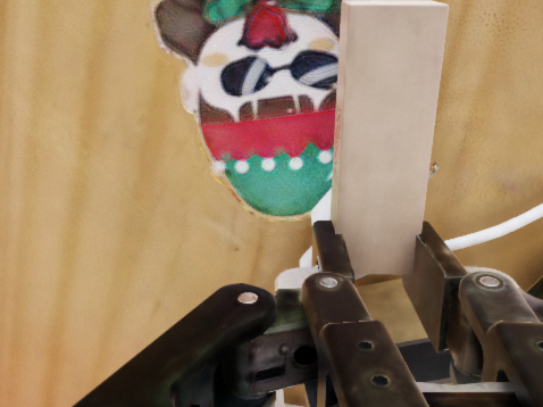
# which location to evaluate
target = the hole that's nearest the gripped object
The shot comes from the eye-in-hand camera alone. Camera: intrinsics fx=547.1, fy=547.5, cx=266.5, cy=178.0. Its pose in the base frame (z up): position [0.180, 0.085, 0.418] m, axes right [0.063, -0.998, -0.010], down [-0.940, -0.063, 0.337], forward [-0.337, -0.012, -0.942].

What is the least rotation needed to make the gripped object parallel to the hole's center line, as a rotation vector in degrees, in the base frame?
[-1, 2, 13]

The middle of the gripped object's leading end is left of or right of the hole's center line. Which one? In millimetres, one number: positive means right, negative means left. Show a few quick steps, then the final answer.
Leading end at (370, 262), hole at (436, 359)
Gap along the axis ≈ 36.9 mm
Pushed straight in, it lands at (389, 360)
Its miss has a component of 46.6 px left
Scale that way ≈ 3.19 px/mm
Offset = 46.6 / 3.19 = 14.6 mm
Answer: -14.6

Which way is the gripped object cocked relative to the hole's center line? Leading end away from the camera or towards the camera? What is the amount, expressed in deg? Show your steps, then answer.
If it were straight, the gripped object would be seen about 60° from end-on
It's seen about 60° from end-on
Its back end leans 60 - 60 = 0°
Answer: 0°

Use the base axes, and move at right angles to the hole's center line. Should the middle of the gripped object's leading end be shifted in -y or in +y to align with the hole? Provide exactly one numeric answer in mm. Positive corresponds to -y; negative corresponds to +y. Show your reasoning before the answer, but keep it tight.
Move right ≈ 14.6 mm, along [0.28, -0.95, 0.12]
Move away from the camera ≈ -1.4 mm, along [0.04, -0.12, -0.99]
y: 14.6 × -0.95 + -1.4 × -0.12 = -13.7 mm
Answer: 13.7

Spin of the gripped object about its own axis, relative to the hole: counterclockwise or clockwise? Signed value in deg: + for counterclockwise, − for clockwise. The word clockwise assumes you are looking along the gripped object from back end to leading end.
1

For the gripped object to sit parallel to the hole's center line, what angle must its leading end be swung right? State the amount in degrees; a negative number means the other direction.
13

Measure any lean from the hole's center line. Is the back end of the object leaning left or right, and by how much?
Right, 13°

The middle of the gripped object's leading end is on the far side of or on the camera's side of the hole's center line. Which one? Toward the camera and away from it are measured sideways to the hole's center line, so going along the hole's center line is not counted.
far side

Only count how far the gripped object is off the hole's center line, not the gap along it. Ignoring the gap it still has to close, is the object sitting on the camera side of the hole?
No

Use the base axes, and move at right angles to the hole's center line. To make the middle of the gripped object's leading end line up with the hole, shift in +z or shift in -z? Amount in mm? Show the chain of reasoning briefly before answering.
Move right ≈ 14.6 mm, along [0.28, -0.95, 0.12]
Move away from the camera ≈ -1.4 mm, along [0.04, -0.12, -0.99]
z: 14.6 × 0.12 + -1.4 × -0.99 = 3.1 mm
Answer: +z, 3.1 mm

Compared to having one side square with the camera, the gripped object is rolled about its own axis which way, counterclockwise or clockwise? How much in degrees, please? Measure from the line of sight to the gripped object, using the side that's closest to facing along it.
counterclockwise, 13°

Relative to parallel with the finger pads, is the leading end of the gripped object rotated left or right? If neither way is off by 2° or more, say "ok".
ok

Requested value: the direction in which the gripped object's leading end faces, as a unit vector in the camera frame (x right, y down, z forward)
[-0.01, 0.93, 0.37]

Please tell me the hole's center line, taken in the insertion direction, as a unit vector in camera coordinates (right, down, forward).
[0.22, 0.92, 0.33]

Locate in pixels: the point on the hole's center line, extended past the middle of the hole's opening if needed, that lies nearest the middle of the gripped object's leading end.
(420, 257)

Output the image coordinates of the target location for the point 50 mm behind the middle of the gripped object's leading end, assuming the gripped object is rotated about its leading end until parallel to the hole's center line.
(340, 102)
